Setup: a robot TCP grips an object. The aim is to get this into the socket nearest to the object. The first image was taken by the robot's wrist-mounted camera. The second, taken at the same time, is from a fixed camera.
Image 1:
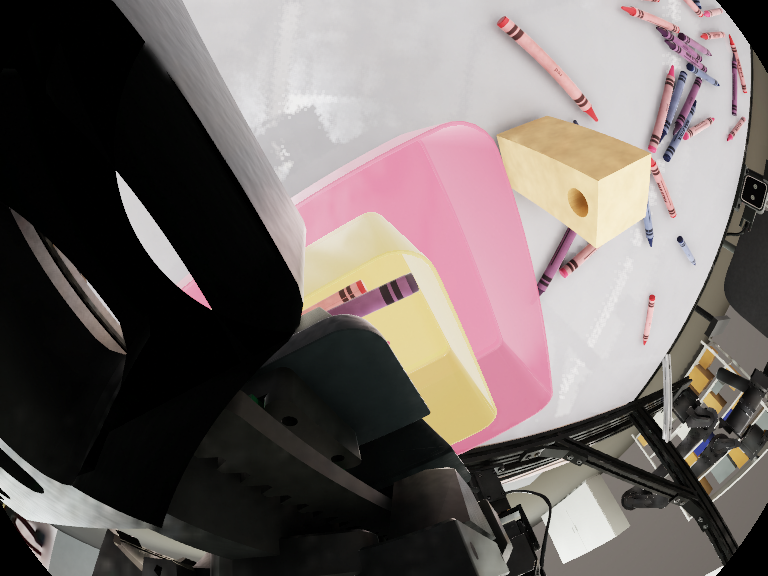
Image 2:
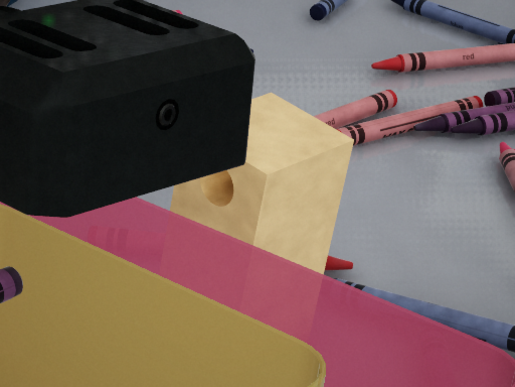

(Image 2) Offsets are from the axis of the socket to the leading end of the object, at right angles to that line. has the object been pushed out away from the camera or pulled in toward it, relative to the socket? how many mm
pushed out away from the camera, 2 mm
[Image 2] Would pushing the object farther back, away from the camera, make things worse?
Yes
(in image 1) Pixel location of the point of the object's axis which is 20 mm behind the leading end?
(369, 302)
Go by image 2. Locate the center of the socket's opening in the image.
(216, 184)
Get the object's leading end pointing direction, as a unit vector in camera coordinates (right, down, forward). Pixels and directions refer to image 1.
[0.90, -0.42, -0.11]
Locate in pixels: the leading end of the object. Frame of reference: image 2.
(14, 280)
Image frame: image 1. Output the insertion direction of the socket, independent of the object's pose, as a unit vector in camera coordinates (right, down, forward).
[0.89, -0.45, -0.08]
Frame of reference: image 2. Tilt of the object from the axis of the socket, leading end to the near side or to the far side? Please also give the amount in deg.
2° to the near side
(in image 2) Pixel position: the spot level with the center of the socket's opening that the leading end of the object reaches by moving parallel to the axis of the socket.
(216, 197)
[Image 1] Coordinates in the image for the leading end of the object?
(415, 281)
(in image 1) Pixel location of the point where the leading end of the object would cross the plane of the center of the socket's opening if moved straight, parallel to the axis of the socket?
(571, 200)
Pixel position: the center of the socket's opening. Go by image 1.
(577, 202)
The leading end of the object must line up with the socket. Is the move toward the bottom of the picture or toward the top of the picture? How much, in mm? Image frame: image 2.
4 mm up
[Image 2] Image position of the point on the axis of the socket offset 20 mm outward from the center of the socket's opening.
(168, 203)
